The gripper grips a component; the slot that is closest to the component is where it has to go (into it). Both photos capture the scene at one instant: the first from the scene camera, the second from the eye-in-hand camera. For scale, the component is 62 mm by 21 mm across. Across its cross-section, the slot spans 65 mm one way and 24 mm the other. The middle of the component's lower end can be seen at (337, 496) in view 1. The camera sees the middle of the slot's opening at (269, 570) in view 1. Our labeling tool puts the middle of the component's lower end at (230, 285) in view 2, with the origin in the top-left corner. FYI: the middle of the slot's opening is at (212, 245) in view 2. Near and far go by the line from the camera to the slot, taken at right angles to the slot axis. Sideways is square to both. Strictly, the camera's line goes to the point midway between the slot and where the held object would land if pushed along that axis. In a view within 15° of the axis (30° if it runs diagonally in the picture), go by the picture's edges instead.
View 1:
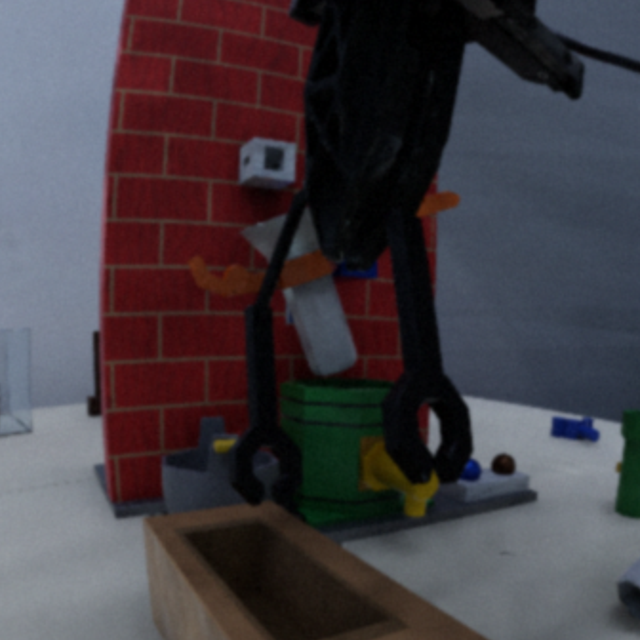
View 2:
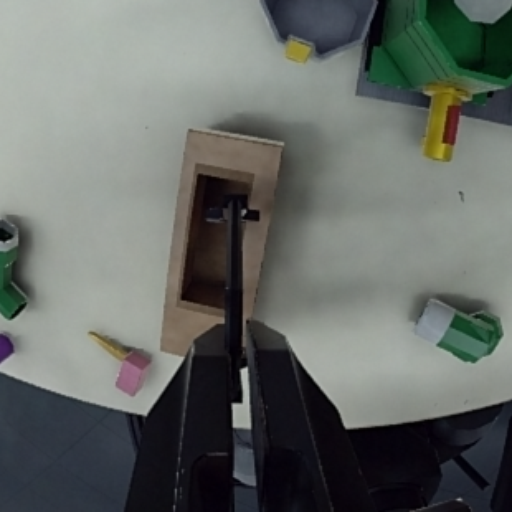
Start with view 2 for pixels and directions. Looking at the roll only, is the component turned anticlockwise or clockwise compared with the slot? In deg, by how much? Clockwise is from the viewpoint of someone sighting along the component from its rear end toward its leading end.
anticlockwise, 8.3°
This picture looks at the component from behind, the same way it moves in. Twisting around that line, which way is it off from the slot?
Counterclockwise.
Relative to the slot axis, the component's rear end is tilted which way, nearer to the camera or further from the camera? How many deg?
nearer, 20.7°
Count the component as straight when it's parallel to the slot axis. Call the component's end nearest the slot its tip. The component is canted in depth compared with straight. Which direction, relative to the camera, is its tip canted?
Away from the camera
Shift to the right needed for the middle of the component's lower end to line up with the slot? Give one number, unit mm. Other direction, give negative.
-15
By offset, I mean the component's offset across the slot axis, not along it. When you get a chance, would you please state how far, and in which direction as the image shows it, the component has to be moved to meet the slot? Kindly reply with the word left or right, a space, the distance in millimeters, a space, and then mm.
left 15 mm
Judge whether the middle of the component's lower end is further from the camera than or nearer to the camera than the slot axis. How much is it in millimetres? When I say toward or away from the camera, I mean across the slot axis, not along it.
further, 6 mm
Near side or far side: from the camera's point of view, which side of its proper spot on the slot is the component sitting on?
Far side
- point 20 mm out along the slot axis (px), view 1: (268, 491)
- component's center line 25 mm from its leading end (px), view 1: (329, 388)
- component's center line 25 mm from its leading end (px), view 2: (231, 291)
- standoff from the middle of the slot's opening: 20 mm
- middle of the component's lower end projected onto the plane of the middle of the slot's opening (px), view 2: (236, 268)
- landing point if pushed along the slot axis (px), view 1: (334, 575)
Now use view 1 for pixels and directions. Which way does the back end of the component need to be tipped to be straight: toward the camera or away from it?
The back end needs to be tipped toward the camera.
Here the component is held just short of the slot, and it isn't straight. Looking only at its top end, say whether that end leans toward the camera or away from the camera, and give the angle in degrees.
Away from the camera, 20.2°
